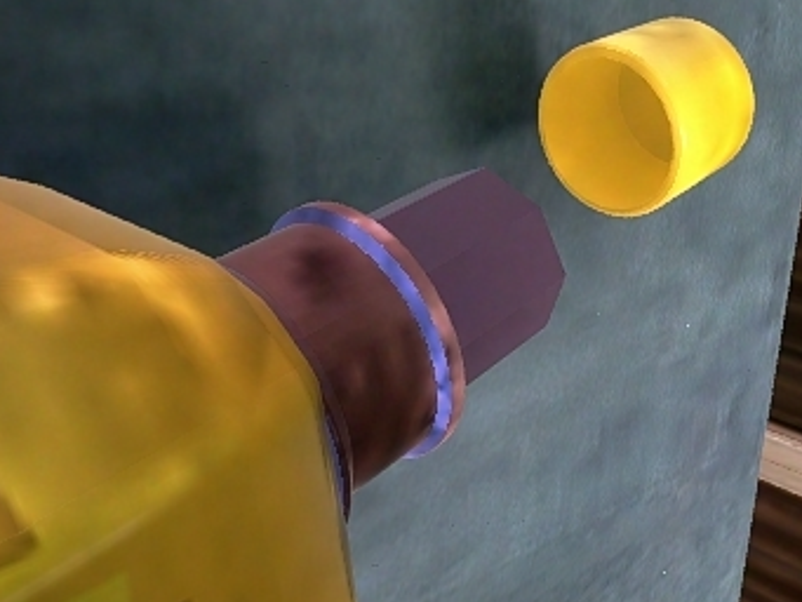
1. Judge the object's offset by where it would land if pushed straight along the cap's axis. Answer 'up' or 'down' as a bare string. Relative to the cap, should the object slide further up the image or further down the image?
up
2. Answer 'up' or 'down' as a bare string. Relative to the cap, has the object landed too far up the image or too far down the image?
down
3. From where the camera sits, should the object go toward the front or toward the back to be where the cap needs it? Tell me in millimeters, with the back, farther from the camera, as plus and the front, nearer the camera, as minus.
+3.9 mm
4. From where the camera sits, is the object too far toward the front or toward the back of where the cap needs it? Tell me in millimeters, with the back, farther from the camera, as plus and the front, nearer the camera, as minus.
-3.9 mm
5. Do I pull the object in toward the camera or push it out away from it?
Push it out away from the camera, 3.9 mm.
